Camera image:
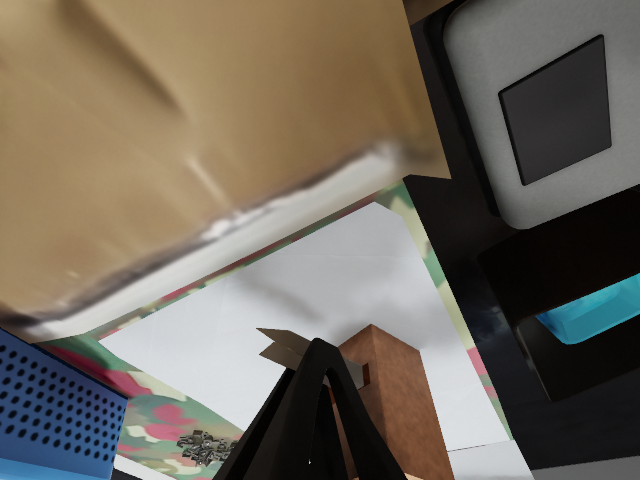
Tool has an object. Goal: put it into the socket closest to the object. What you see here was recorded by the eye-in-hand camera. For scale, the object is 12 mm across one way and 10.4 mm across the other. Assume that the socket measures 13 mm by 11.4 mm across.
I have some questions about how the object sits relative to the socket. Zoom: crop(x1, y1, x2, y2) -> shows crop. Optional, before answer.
crop(280, 320, 420, 460)
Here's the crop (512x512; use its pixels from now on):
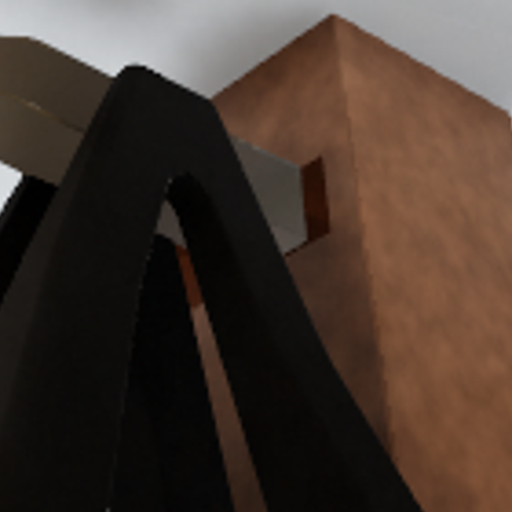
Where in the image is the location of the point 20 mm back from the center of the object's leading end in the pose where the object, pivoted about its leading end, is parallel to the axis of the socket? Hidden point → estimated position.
(160, 168)
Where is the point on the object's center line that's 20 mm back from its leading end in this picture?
(160, 168)
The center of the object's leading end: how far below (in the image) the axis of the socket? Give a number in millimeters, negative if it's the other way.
2.4
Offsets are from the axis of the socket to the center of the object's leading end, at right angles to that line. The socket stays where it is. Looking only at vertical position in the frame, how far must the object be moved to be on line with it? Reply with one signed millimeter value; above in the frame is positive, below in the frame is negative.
+2.4 mm
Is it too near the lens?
Yes
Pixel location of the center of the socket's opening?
(295, 210)
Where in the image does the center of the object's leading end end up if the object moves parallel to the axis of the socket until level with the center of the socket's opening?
(310, 238)
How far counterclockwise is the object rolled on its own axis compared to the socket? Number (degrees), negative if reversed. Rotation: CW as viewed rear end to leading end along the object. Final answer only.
0
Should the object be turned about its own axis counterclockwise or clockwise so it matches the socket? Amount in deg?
0°
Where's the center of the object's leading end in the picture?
(274, 221)
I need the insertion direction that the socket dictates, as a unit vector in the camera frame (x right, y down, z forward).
[0.79, 0.51, 0.34]
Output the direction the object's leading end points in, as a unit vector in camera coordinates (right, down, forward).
[0.79, 0.51, 0.35]
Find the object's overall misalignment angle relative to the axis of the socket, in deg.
0
